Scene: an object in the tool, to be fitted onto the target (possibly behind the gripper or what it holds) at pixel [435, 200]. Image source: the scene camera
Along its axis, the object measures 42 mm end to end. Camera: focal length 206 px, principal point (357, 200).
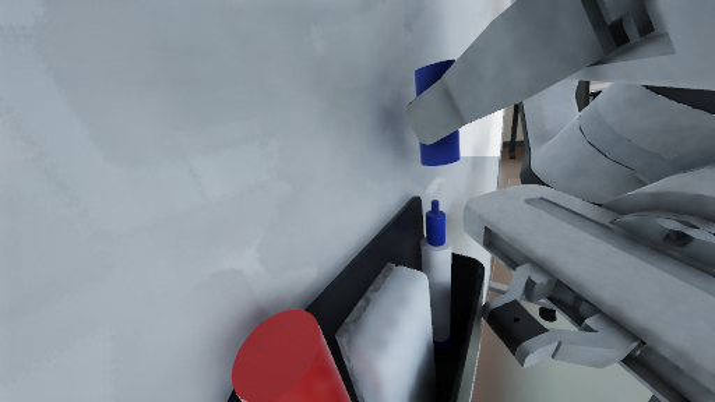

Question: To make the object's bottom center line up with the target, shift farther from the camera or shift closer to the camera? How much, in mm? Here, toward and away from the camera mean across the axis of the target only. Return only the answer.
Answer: farther, 1 mm

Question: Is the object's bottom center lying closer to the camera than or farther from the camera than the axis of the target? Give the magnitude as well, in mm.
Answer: closer, 1 mm

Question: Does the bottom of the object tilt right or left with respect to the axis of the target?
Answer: right

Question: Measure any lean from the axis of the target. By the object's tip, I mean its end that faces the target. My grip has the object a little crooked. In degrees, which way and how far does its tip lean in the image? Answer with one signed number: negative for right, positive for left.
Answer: -2°

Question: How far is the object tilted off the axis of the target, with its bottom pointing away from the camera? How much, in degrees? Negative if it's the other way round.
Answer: 0

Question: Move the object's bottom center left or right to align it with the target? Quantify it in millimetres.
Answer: left, 3 mm

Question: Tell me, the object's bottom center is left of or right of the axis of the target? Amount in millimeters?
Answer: right, 3 mm

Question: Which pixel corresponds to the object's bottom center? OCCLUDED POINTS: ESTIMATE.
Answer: (439, 160)

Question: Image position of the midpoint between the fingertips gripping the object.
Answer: (427, 122)

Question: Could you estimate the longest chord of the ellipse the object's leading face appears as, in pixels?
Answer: 40 px

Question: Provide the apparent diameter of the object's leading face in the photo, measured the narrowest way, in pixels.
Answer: 10 px

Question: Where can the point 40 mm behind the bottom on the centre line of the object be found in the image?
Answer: (433, 70)

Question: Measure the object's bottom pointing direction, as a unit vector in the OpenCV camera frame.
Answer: [0.21, 0.90, 0.37]

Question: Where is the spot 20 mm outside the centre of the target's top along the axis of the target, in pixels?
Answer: (433, 166)

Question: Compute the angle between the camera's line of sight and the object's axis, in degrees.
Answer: 75°

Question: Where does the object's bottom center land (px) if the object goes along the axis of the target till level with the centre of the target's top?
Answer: (441, 201)
